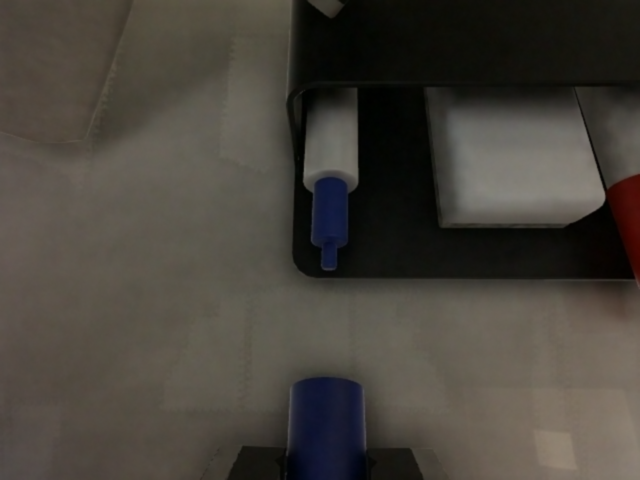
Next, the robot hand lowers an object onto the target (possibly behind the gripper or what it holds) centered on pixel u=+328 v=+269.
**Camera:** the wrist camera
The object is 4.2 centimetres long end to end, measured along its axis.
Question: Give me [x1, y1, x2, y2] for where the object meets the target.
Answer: [170, 210, 440, 480]
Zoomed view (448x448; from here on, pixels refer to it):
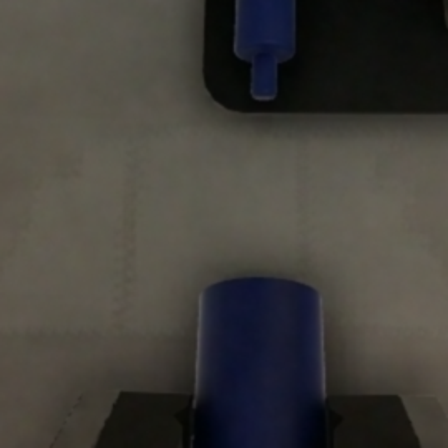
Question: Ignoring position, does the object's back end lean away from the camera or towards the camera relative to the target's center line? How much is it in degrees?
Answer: towards, 21.6 deg
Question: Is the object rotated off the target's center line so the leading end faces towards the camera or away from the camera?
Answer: away
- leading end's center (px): (260, 299)
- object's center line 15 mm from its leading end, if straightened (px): (260, 410)
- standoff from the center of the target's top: 32.4 mm
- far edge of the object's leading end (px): (260, 318)
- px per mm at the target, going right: 5.7
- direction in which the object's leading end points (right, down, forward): [0.02, -0.75, 0.66]
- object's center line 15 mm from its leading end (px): (259, 411)
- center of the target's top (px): (263, 98)
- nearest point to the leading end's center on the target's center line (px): (262, 299)
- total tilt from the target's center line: 21.6 deg
